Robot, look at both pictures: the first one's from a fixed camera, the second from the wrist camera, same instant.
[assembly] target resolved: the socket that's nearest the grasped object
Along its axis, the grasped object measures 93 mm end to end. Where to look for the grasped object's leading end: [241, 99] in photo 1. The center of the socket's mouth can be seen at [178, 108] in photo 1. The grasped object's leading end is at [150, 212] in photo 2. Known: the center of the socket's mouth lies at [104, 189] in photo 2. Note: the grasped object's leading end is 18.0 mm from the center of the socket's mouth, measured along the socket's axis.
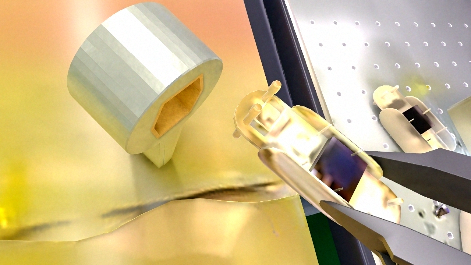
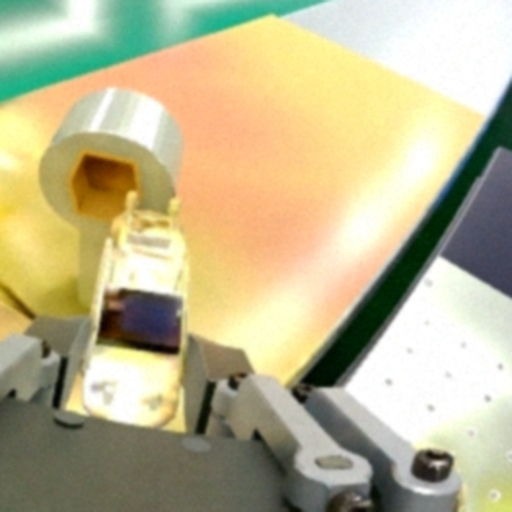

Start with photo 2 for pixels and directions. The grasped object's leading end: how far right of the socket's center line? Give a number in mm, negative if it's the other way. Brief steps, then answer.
Leading end at [150, 212], socket at [104, 189]
Gap along the axis ≈ 18.0 mm
Pushed straight in, it lands at [157, 184]
Its miss has a component of 48.7 px right
Scale that way ≈ 2.36 px/mm
Offset = 48.7 / 2.36 = 20.6 mm
Answer: 20.6

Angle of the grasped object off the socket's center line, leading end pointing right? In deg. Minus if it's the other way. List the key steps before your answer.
Leading end at [150, 212]
50 mm back along its center line: [139, 314]
If it were straight, that would be at [124, 309]
The difference has a component of 15.7 px right
At about 3.06 px/mm, that's 15.7 / 3.06 = 5.1 mm
Its rear end leans asin(5.1 / 50) = 6° that way, so its leading end points left
Answer: -6

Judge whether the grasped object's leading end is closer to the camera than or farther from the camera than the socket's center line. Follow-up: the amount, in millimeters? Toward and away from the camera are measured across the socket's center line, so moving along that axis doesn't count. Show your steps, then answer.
Photo 2: leading end at [150, 212], socket at [104, 189]
Photo 1: leading end at [241, 99], socket at [178, 108]
Let g be the gap along the axis, d the offset away from photo 2's camera, and s the offset to the right in photo 2
s ≈ 20.7 mm
In photo 2 it looks 2.6 mm out along the axis: 0.66 g + 0.75 d - 0.05 s = 2.6
In photo 1 it looks 17.5 mm out along the axis: 0.96 g + 0.23 d + 0.13 s = 17.5
Solving: g = 18.1 mm, d = -11.1 mm
Answer: 11.1 mm closer
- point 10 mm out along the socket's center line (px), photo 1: [193, 123]
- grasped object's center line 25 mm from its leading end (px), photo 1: [282, 133]
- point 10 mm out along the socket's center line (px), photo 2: [99, 203]
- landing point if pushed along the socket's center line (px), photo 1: [213, 73]

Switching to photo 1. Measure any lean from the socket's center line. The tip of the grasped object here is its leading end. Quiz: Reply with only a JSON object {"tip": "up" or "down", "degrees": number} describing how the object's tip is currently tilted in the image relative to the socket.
{"tip": "down", "degrees": 5}

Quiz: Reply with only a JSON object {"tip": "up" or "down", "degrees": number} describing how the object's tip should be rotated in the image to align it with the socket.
{"tip": "up", "degrees": 5}
